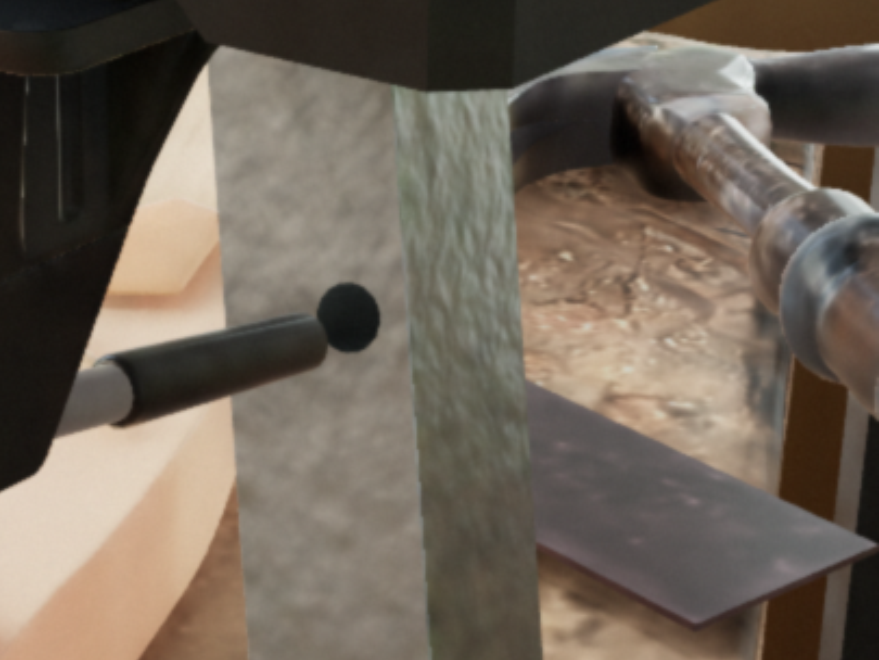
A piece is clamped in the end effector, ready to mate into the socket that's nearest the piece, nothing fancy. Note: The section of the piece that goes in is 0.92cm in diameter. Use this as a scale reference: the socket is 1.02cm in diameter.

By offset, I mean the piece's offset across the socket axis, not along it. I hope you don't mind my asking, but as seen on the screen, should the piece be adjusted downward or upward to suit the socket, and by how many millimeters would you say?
Upward, 2 mm
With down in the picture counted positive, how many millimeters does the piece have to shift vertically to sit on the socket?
-2 mm
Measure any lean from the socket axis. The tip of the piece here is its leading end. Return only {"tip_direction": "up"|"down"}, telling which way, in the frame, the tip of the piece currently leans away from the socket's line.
{"tip_direction": "up"}
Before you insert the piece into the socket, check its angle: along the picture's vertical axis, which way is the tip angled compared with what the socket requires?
Up
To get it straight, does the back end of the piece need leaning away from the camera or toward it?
Toward the camera
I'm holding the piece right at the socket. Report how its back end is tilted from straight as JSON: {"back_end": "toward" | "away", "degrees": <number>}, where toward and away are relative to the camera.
{"back_end": "away", "degrees": 10}
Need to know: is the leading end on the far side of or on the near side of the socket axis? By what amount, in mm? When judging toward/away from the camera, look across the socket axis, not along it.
near side, 4 mm
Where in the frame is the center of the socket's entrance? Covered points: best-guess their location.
(348, 317)
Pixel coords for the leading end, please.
(310, 339)
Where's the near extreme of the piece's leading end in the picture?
(333, 336)
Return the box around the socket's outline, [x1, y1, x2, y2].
[316, 282, 380, 352]
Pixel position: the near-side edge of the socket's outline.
(379, 312)
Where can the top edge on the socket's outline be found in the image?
(342, 282)
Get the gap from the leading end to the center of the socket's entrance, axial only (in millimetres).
20 mm
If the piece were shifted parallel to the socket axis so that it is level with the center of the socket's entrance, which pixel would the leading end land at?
(373, 328)
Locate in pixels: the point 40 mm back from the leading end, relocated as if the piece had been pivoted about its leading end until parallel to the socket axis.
(167, 365)
